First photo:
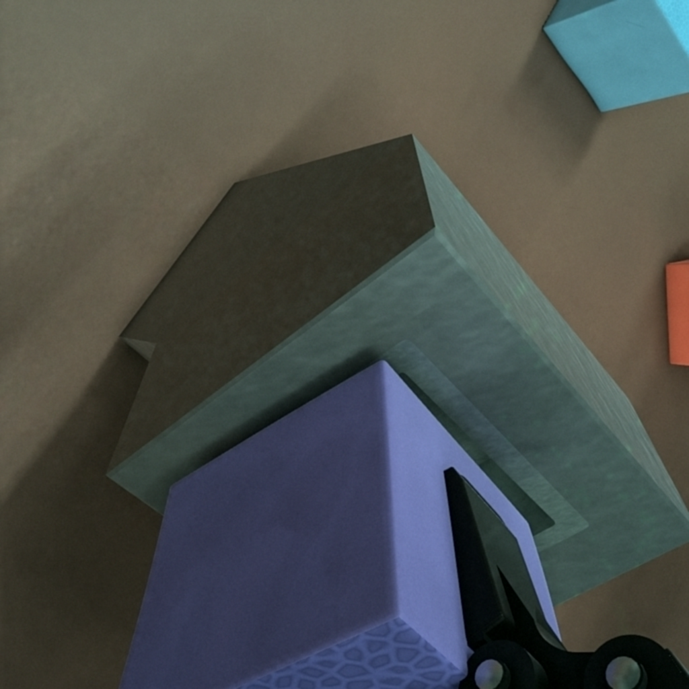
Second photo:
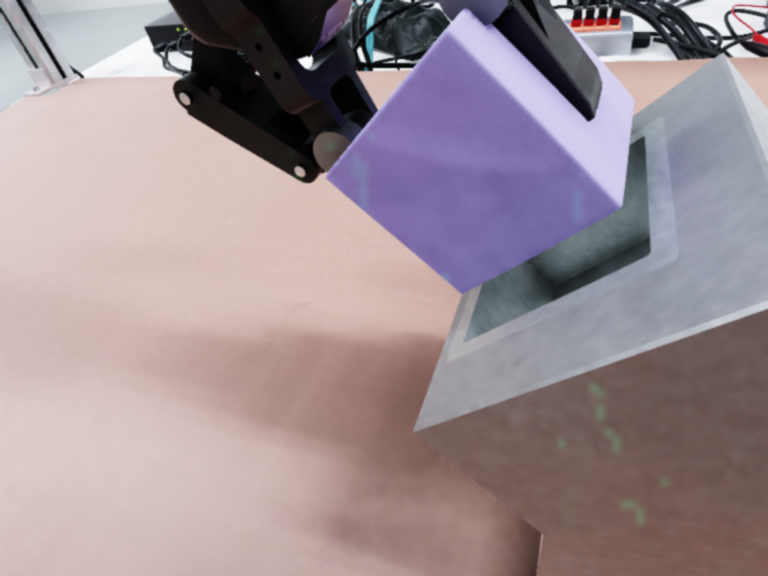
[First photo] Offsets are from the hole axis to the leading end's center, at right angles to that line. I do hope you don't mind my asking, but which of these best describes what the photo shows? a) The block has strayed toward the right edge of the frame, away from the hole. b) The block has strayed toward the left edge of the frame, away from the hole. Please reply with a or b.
b
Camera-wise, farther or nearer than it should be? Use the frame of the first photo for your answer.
Nearer
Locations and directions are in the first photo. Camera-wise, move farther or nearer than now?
Farther
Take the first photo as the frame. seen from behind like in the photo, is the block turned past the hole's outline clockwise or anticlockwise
clockwise
